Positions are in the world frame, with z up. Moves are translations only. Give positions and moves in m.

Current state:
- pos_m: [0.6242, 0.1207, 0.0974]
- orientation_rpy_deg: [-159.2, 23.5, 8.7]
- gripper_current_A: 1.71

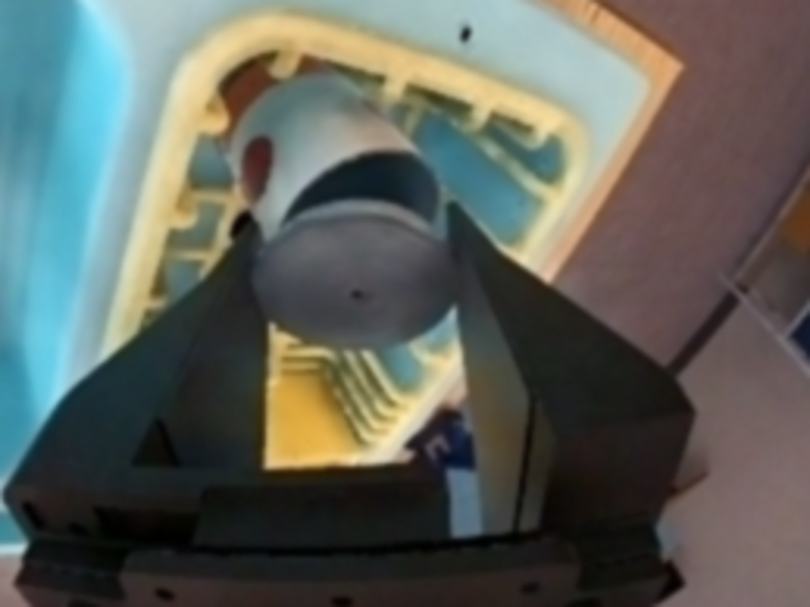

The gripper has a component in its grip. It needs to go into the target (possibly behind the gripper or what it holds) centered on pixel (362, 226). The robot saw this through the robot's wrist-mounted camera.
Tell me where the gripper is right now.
[0.6242, 0.1207, 0.0974]
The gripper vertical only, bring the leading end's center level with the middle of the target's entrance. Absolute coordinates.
[0.6242, 0.1207, 0.0857]
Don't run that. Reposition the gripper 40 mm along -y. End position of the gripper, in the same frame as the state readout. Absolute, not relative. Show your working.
Now at [0.6242, 0.1207, 0.0974]
Move by [0.0000, -0.0400, 0.0000]
x: 0.6242 + 0.0000 = 0.6242
y: 0.1207 - 0.0400 = 0.0807
z: 0.0974 + 0.0000 = 0.0974
Answer: [0.6242, 0.0807, 0.0974]
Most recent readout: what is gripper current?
1.71 A
